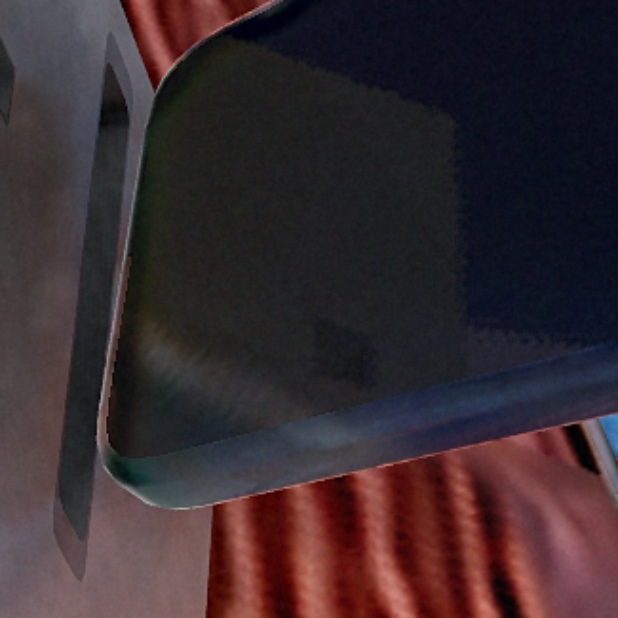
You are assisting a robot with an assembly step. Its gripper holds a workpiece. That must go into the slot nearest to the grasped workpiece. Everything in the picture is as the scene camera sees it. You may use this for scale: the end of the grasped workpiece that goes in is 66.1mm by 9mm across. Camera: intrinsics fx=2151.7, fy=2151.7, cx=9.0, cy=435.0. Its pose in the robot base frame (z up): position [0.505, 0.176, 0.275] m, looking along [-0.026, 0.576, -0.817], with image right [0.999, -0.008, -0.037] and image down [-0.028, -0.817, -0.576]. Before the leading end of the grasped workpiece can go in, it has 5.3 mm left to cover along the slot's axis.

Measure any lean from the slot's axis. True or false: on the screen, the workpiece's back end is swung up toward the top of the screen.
True
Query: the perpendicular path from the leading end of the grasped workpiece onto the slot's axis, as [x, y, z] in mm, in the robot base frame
[0.0, 0.1, 0.0]
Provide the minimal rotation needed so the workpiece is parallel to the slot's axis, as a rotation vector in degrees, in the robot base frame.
[1, 25, 5]
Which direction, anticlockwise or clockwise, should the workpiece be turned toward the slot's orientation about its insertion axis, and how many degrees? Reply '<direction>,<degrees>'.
clockwise,2
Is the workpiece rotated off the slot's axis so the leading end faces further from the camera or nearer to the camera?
Further
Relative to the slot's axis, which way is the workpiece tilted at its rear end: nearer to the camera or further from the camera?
Nearer
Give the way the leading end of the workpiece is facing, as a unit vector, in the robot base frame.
[-0.74, 0.17, -0.65]
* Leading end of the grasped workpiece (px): (139, 282)
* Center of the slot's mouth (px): (96, 287)
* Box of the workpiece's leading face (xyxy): [84, 86, 188, 496]
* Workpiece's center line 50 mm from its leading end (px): (503, 138)
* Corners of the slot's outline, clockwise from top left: (107, 54), (130, 111), (84, 550), (56, 498)
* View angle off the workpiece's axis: 54°
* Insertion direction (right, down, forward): [-0.94, 0.10, 0.32]
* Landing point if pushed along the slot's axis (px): (96, 287)
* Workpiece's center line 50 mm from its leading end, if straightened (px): (570, 229)
